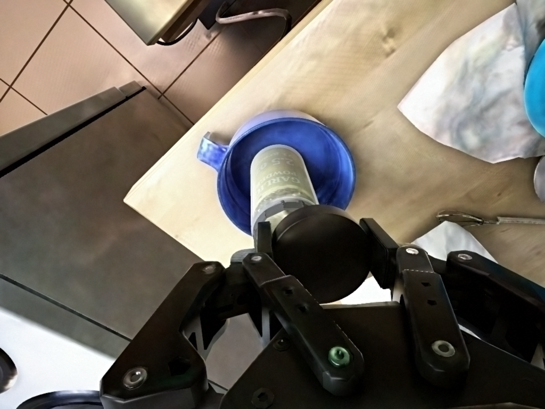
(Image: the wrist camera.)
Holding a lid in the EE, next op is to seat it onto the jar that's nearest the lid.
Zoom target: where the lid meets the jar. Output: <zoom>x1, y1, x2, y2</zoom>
<zoom>210, 110, 430, 330</zoom>
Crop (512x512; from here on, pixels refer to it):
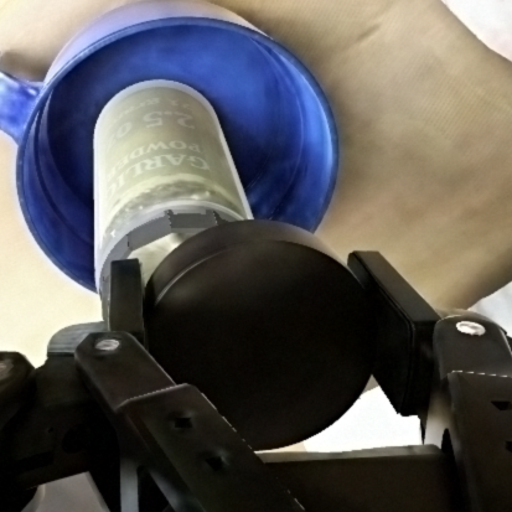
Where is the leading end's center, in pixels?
x=249, y=323
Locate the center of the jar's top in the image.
x=187, y=300
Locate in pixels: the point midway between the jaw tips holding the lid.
x=238, y=288
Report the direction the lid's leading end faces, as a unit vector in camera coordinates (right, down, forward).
[-0.06, -0.33, 0.94]
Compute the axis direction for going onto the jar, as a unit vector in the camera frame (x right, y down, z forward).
[-0.08, -0.50, 0.86]
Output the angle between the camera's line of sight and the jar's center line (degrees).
38°
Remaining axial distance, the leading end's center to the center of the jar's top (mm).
24.0 mm
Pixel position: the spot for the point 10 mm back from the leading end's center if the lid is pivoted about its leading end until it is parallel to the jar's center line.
x=258, y=352
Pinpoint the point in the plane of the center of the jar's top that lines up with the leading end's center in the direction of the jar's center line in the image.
x=230, y=264
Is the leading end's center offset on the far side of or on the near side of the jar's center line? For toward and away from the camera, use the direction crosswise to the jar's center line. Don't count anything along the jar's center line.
near side
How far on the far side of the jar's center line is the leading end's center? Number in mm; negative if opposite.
-7.8
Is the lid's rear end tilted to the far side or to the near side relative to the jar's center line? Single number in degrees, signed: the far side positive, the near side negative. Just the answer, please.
-11
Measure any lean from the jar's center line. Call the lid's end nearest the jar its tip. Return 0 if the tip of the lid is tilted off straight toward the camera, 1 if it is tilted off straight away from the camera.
1
